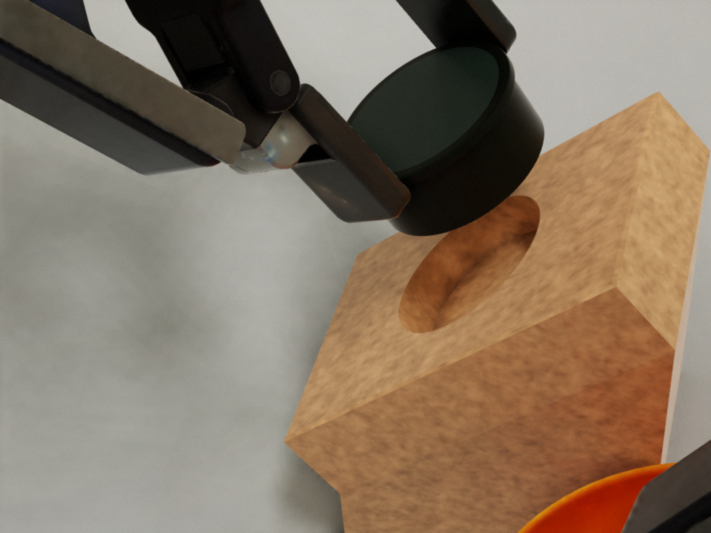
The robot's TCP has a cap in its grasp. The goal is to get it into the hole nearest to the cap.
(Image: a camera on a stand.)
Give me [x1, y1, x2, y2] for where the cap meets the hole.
[330, 90, 700, 460]
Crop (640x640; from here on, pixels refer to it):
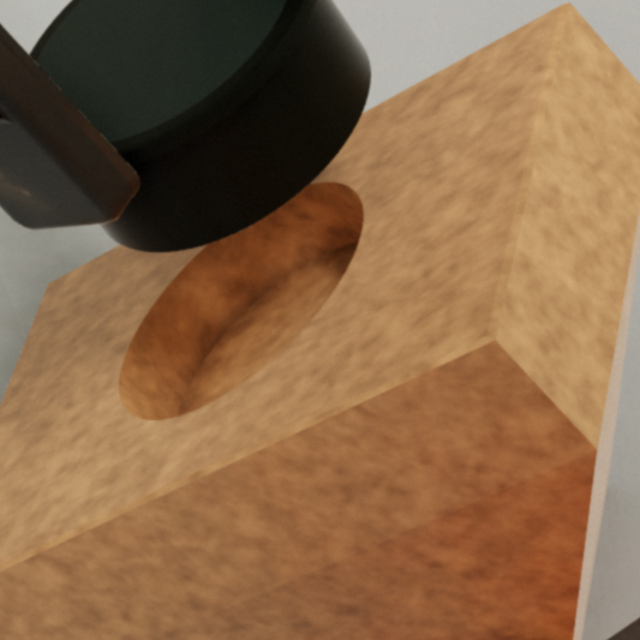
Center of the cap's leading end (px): (230, 135)
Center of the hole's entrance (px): (238, 299)
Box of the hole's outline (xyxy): [119, 182, 363, 419]
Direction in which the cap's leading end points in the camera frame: [0.53, 0.65, 0.54]
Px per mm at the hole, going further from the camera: 2.9
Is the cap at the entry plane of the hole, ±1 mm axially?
No
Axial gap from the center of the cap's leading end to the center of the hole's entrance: 18.7 mm
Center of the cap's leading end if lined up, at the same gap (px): (152, 209)
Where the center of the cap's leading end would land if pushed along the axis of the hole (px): (316, 226)
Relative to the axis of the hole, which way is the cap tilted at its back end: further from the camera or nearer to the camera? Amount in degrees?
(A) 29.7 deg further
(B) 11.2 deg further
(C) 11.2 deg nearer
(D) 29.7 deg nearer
C
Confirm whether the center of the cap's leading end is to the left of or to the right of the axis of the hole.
Right
